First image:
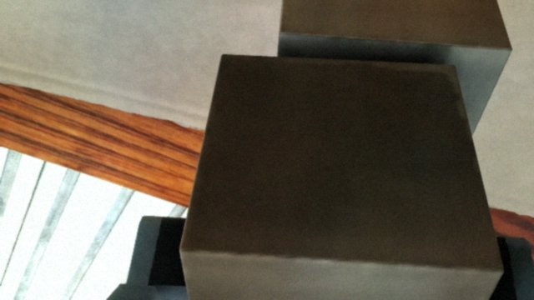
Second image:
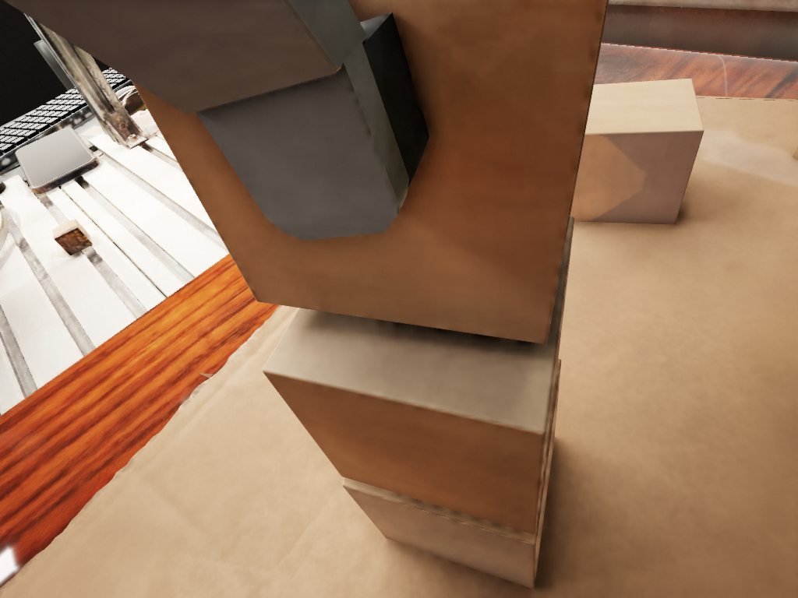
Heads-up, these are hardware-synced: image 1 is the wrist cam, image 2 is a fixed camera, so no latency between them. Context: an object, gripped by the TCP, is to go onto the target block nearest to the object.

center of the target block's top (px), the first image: (374, 122)
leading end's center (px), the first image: (328, 145)
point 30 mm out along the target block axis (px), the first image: (379, 208)
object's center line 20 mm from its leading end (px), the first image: (327, 199)
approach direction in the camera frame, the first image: [0.07, -0.76, 0.65]
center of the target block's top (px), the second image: (427, 288)
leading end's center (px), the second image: (423, 229)
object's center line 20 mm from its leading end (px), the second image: (413, 153)
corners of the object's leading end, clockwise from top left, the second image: (349, 158), (564, 166), (546, 346), (256, 302)
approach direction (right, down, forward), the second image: [0.20, 0.66, 0.72]
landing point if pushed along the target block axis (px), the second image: (427, 249)
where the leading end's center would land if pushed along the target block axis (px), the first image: (328, 128)
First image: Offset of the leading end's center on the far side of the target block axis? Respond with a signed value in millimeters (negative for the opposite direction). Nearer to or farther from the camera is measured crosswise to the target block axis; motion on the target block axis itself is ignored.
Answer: 1.7
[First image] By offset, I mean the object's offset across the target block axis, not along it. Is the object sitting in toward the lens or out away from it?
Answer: out
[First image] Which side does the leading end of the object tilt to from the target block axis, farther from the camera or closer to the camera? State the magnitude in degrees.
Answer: 4° farther
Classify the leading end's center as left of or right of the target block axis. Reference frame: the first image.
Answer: left
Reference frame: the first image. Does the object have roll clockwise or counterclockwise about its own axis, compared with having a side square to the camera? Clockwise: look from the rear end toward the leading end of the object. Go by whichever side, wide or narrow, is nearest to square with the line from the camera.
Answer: clockwise
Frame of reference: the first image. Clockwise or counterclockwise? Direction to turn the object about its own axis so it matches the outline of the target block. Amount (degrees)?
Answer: 2° clockwise
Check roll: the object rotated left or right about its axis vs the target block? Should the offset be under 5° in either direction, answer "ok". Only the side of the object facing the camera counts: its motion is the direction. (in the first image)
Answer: ok
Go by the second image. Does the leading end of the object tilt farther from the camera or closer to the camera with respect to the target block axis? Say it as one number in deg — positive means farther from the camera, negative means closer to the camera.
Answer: 1
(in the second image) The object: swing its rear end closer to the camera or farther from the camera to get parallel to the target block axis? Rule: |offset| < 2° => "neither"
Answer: neither
